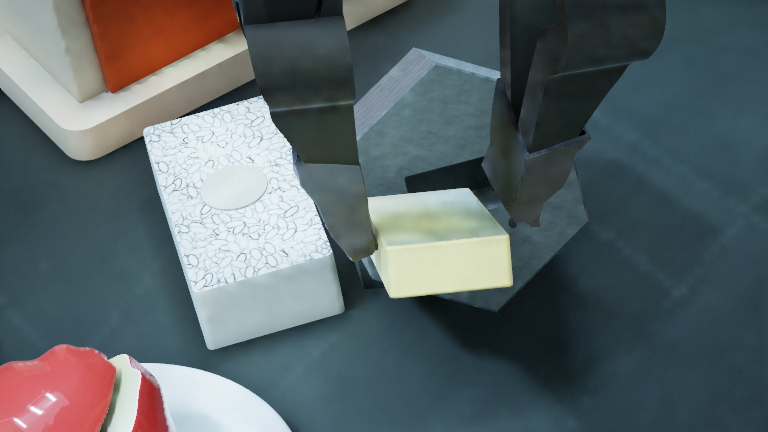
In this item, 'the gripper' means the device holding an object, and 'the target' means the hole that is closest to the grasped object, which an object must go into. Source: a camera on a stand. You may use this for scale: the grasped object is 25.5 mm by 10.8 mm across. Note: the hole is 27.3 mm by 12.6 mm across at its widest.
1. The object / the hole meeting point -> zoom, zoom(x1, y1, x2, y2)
zoom(220, 30, 610, 420)
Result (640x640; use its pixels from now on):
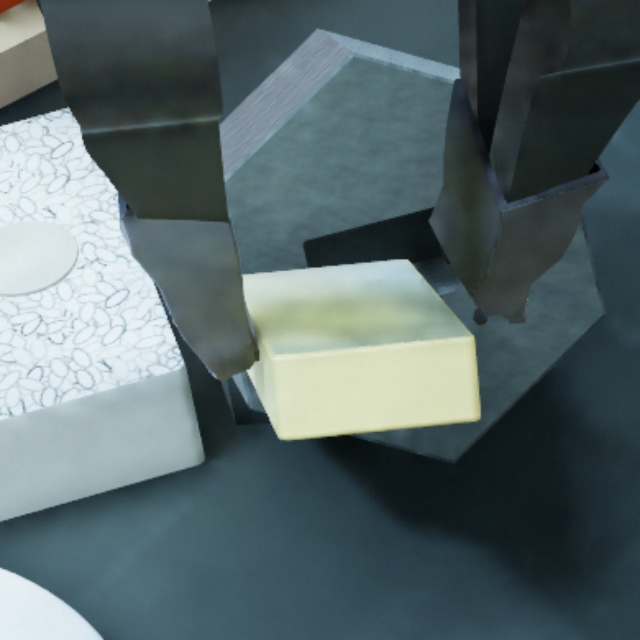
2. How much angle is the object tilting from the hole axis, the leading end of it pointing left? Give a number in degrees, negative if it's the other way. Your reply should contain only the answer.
-1
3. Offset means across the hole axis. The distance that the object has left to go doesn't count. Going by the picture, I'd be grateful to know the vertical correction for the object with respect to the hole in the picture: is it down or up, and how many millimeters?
Up, 4.8 mm
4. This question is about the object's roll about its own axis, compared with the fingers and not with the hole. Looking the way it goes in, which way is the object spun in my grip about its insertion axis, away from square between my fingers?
Clockwise
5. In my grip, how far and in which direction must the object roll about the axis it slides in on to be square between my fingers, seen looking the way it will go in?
2° counterclockwise
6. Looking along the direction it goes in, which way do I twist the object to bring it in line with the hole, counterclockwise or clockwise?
Twist it 9° counterclockwise.
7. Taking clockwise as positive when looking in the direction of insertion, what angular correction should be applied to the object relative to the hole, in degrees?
-9°
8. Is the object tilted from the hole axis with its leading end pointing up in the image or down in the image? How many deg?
0 deg
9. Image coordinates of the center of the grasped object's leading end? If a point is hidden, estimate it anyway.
(322, 304)
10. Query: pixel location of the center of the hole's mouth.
(403, 259)
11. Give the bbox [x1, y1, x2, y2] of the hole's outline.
[301, 193, 505, 325]
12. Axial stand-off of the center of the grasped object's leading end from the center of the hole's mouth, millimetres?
Unclear when looking along the axis: about 1 to 65 mm. A side view would settle it.
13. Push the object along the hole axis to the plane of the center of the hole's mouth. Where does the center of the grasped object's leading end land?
(314, 294)
